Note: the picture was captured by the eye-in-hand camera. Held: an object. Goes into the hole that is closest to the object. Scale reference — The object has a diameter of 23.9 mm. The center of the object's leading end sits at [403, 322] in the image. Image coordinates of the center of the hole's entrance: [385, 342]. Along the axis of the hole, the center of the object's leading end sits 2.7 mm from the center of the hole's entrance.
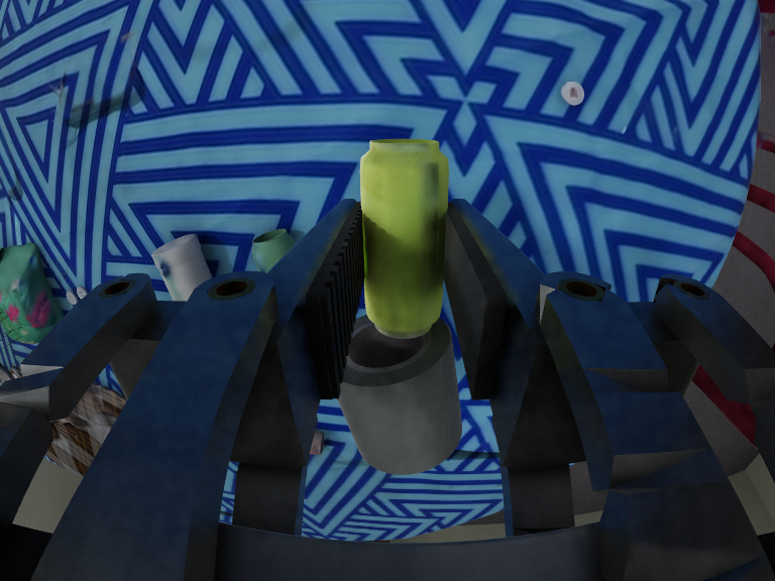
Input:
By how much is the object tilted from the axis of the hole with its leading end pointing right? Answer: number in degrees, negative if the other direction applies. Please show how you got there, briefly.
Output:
Leading end at [403, 322]
50 mm back along its center line: [404, 163]
If it were straight, that would be at [369, 166]
The difference has a component of 35.1 px right
At about 3.73 px/mm, that's 35.1 / 3.73 = 9.4 mm
Its tail end leans asin(9.4 / 50) = 11° that way, so its leading end points left
=> -11
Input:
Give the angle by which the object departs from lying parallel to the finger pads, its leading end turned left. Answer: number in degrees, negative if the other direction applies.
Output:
0
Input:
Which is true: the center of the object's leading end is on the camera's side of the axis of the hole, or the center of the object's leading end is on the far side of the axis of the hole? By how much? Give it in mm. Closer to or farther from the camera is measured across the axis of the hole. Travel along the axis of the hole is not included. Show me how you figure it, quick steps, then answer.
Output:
Leading end at [403, 322], hole at [385, 342]
Gap along the axis ≈ 2.7 mm
Pushed straight in, it lands at [404, 329]
Its miss has a component of 8.2 px away from the camera
Scale that way ≈ 1.76 px/mm
Offset = 8.2 / 1.76 = 4.7 mm
=> far side, 4.7 mm
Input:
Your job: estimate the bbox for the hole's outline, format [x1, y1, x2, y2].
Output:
[347, 320, 424, 367]
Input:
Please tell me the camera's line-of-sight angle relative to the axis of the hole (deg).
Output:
55°
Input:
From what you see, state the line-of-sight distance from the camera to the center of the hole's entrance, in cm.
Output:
11.5 cm
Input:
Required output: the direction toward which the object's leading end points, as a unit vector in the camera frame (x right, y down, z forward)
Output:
[0.01, 0.89, 0.47]
